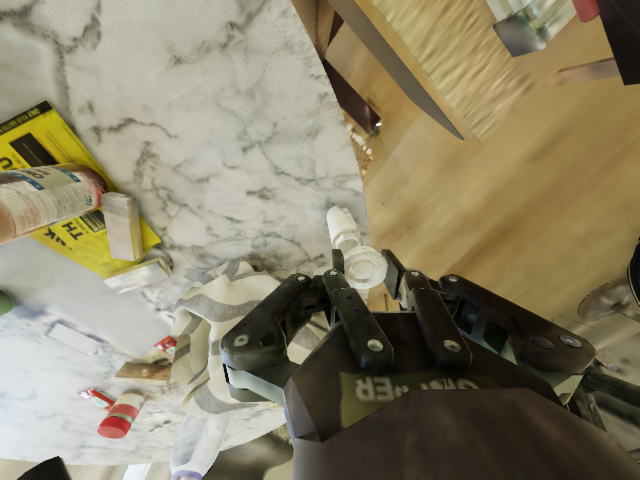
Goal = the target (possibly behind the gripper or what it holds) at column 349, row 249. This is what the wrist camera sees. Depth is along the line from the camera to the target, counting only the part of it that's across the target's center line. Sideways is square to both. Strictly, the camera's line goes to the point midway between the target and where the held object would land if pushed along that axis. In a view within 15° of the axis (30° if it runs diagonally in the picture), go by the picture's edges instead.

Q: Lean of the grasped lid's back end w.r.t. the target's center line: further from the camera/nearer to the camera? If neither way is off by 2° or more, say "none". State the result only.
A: further
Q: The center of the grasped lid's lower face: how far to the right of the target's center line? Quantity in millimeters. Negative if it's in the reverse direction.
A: 5.6
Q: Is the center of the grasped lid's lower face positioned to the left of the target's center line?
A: no
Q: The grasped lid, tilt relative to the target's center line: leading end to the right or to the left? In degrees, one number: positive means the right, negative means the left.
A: 4.9
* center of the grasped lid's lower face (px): [361, 261]
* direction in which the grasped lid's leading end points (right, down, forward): [0.01, -0.54, 0.84]
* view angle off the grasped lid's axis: 39.4°
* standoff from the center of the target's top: 21.9 mm
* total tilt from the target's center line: 6.6°
